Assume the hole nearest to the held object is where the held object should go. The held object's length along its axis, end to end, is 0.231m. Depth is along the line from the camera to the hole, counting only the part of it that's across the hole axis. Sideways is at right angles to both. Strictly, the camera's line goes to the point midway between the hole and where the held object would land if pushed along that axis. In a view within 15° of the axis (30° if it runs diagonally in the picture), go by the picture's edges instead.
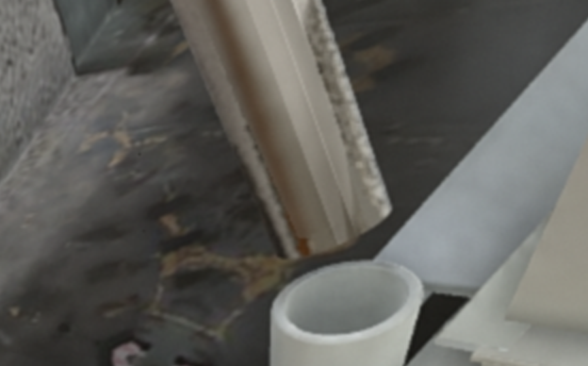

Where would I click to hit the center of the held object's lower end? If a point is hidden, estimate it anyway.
(330, 231)
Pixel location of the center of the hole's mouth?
(342, 299)
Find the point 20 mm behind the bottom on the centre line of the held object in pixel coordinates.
(292, 131)
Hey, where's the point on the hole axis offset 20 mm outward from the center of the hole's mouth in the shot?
(355, 212)
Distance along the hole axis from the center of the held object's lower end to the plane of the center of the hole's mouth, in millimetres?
9.2 mm
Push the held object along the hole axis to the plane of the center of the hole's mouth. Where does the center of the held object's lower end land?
(326, 269)
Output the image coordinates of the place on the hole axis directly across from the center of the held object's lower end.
(348, 262)
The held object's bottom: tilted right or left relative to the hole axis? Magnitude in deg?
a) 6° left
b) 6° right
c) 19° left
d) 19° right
d
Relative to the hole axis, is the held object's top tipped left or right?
left
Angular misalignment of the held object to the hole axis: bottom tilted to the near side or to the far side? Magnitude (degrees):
20° to the near side
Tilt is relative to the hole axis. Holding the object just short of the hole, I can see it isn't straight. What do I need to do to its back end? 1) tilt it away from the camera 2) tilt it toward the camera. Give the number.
2
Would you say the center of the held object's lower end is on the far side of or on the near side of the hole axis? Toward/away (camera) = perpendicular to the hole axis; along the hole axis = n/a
far side
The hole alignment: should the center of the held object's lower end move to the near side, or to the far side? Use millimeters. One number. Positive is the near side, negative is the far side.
8.3
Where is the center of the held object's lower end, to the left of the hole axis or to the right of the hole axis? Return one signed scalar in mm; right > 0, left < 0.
-2.9
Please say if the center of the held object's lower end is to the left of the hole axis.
yes
